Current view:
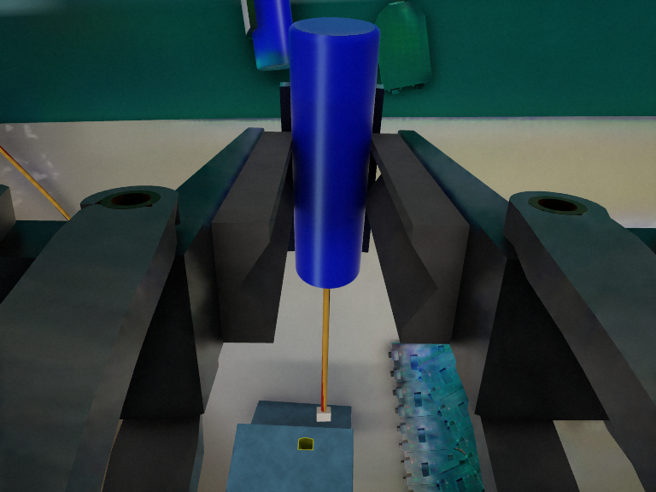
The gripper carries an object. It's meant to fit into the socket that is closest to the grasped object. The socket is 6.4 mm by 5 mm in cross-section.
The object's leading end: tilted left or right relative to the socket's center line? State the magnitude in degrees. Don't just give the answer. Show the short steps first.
Leading end at (323, 417)
50 mm back along its center line: (326, 333)
If it were straight, that would be at (323, 362)
The difference has a component of 4.5 px right
At about 3.05 px/mm, that's 4.5 / 3.05 = 1.5 mm
Its tail end leans asin(1.5 / 50) = 2° that way, so its leading end points left
Final answer: Left, 2 degrees
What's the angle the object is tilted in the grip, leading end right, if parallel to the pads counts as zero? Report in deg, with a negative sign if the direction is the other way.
0
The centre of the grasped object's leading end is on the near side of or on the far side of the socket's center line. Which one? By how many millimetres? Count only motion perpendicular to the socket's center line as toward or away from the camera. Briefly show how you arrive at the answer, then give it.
Leading end at (323, 417), socket at (305, 443)
Gap along the axis ≈ 34.4 mm
Pushed straight in, it lands at (323, 444)
Its miss has a component of 1.9 px to the near side
Scale that way ≈ 2.26 px/mm
Offset = 1.9 / 2.26 = 0.8 mm
Final answer: Near side, 0.8 mm
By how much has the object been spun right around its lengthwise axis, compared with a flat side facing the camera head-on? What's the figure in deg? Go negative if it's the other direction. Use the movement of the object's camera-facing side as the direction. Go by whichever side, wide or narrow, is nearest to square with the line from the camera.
+3
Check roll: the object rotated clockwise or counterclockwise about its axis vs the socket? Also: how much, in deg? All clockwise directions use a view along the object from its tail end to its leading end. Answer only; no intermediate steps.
Counterclockwise, 5 degrees
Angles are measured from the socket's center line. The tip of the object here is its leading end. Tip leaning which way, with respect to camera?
Toward the camera.
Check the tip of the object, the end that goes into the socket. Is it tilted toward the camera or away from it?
Toward the camera
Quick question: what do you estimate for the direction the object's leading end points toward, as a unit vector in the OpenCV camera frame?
[-0.02, 0.79, 0.61]
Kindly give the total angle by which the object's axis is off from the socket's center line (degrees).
12 degrees
